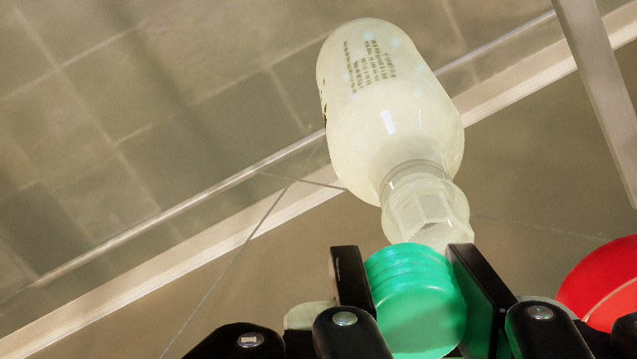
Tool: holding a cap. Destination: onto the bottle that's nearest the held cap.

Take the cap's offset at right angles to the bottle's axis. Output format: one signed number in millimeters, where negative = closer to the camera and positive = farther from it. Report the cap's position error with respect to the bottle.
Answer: 1

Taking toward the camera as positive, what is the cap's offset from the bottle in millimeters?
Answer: -1 mm

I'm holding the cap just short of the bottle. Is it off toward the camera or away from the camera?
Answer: It's off away from the camera.

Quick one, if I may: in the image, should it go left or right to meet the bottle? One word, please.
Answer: right

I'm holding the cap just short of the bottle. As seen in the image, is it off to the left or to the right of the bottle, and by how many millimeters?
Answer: To the left, 11 mm

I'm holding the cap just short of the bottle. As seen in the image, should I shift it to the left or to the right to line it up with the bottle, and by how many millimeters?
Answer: To the right, 11 mm
